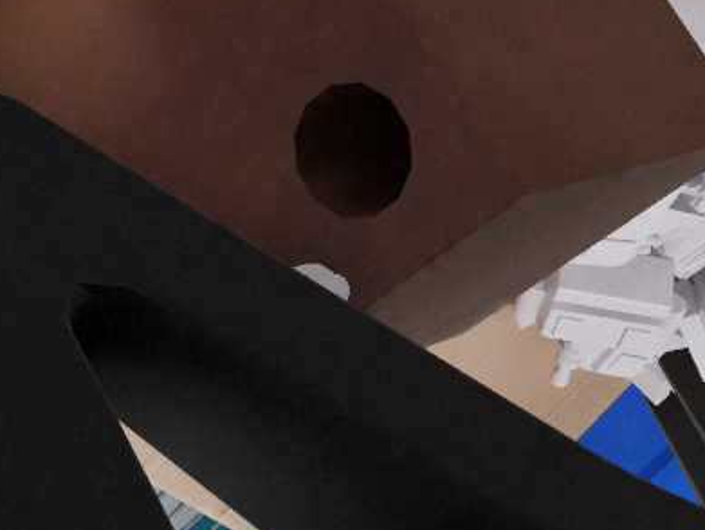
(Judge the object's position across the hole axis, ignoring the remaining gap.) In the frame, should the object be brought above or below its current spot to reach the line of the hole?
Above

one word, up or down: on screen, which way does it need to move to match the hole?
up

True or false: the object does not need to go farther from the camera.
False

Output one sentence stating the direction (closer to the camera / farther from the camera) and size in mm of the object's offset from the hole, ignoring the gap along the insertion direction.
The object is 2.7 mm closer to the camera.

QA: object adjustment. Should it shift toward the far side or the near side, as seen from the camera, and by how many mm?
Far side, 2.7 mm
